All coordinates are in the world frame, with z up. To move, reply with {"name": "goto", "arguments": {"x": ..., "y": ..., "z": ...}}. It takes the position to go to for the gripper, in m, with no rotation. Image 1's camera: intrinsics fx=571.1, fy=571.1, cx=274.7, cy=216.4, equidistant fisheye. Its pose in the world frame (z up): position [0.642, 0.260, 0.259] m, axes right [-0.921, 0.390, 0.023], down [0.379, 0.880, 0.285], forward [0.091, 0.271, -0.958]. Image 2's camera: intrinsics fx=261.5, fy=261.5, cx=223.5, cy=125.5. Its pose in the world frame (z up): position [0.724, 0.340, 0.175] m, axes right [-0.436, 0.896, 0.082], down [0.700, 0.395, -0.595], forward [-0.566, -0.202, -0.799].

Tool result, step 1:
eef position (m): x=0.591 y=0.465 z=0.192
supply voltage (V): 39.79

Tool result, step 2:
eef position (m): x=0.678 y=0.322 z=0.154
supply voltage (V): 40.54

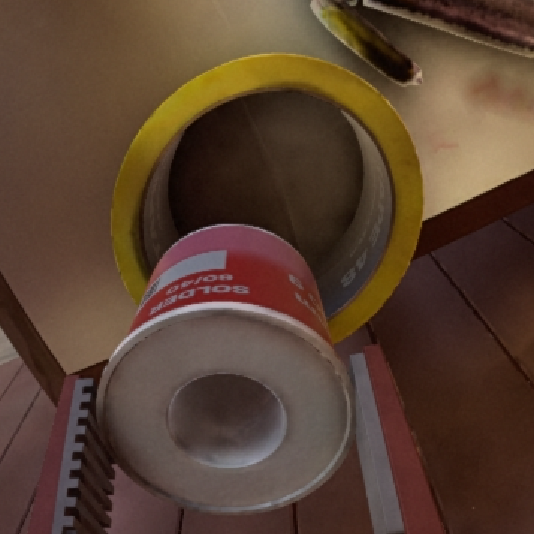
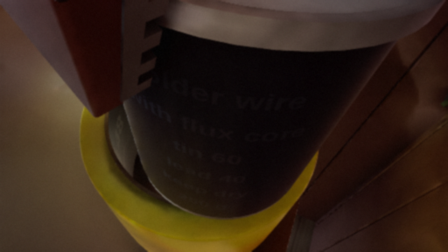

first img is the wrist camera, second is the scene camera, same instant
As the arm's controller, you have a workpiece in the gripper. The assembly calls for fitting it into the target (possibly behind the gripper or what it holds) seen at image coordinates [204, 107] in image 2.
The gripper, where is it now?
x=0.678 y=0.322 z=0.154
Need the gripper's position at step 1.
x=0.591 y=0.465 z=0.192
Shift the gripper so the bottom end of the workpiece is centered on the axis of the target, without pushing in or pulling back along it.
{"name": "goto", "arguments": {"x": 0.660, "y": 0.306, "z": 0.154}}
